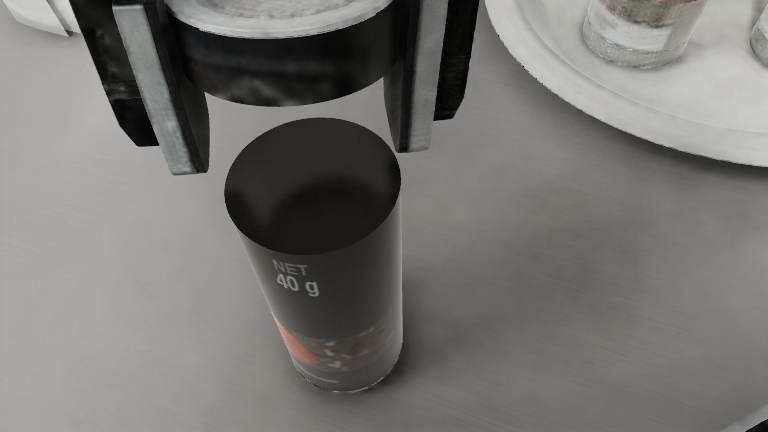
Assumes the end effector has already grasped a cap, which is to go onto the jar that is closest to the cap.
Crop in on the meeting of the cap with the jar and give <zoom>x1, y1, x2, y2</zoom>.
<zoom>140, 0, 550, 410</zoom>
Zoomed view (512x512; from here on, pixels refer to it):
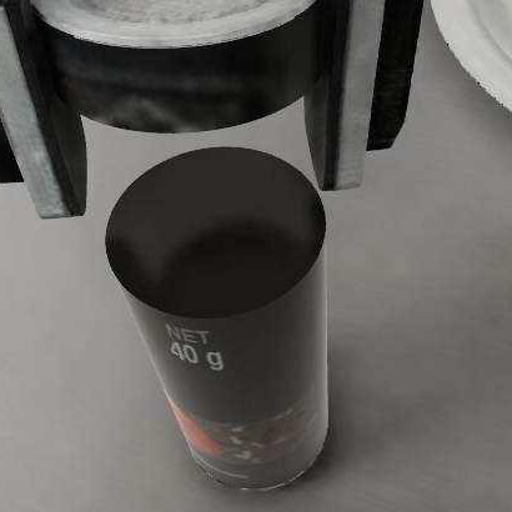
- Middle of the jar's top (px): (215, 224)
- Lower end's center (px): (190, 57)
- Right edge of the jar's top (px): (323, 203)
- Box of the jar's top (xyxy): [105, 146, 325, 317]
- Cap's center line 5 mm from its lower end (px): (186, 25)
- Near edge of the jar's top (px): (234, 316)
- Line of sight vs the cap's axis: 63°
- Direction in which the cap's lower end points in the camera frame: [0.01, 0.72, 0.70]
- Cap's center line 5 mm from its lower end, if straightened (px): (184, 29)
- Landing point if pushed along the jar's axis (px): (218, 203)
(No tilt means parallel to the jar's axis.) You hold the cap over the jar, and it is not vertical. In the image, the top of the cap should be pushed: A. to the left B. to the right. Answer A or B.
A
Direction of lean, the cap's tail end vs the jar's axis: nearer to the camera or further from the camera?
Further
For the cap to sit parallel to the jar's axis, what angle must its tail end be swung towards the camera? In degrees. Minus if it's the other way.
10
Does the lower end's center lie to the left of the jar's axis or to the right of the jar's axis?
Right
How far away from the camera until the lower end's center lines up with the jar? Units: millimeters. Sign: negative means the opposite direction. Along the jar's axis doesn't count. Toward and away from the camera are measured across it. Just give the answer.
-5
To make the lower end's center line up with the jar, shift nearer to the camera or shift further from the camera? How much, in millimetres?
5 mm nearer
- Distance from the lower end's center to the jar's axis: 5 mm
